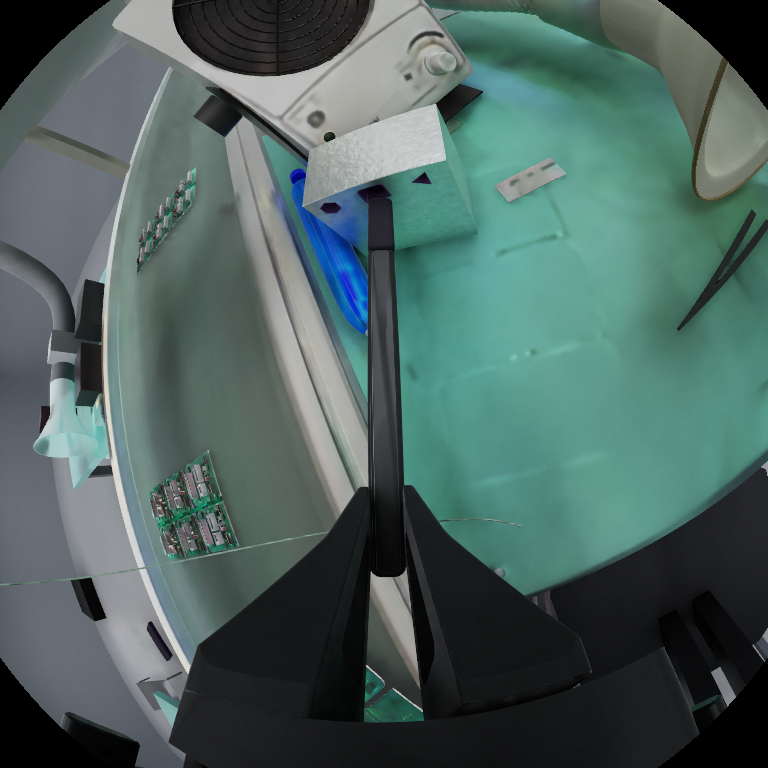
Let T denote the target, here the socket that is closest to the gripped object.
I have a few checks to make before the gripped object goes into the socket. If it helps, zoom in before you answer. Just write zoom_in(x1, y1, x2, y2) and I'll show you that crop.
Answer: zoom_in(340, 160, 460, 280)
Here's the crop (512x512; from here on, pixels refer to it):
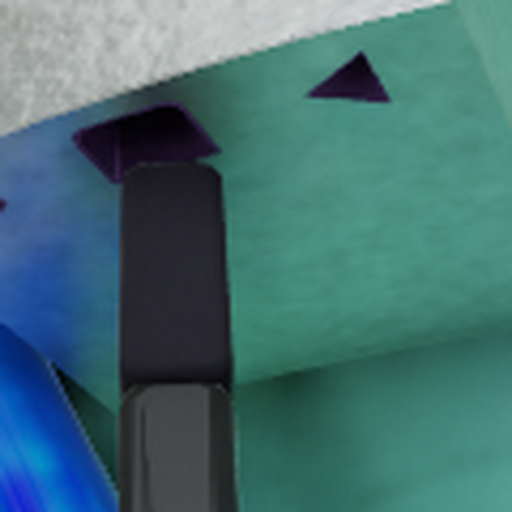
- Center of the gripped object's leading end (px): (172, 187)
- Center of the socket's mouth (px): (144, 142)
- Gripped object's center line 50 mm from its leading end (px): (178, 485)
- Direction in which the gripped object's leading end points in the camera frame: [-0.02, -0.94, 0.33]
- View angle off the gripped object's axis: 38.9 deg
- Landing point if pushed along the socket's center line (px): (171, 165)
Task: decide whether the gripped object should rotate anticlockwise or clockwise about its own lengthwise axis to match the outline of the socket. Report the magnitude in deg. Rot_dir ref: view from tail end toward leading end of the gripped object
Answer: Anticlockwise, 25.4 deg
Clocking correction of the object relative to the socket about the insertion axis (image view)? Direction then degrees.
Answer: CCW 25.4 deg
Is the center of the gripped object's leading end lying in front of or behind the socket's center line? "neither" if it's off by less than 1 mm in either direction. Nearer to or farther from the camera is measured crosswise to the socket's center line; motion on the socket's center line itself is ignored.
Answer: Behind
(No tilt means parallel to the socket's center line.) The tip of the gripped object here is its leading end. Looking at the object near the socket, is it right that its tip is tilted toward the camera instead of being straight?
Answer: No
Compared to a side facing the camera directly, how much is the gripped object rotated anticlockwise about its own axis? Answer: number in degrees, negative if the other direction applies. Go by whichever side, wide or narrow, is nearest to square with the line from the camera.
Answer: +0.2
